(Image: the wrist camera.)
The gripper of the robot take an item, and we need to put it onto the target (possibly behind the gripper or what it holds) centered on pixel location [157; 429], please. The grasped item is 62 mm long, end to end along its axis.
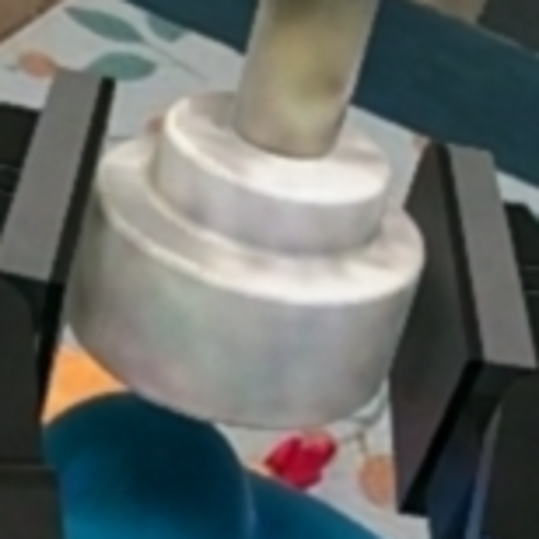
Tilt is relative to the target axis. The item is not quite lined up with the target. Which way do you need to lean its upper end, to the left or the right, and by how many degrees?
To the right, 3°

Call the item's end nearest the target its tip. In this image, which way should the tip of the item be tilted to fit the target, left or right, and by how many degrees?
Left, 3 degrees

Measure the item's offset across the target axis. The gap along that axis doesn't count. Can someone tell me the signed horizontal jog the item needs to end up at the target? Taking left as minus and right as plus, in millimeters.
-4 mm

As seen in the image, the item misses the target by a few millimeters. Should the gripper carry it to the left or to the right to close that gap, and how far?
To the left, 4 mm

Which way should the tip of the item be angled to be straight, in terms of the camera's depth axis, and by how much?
Away from the camera, 9°

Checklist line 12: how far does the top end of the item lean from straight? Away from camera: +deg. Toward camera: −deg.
9°

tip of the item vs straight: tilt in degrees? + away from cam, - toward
-9°
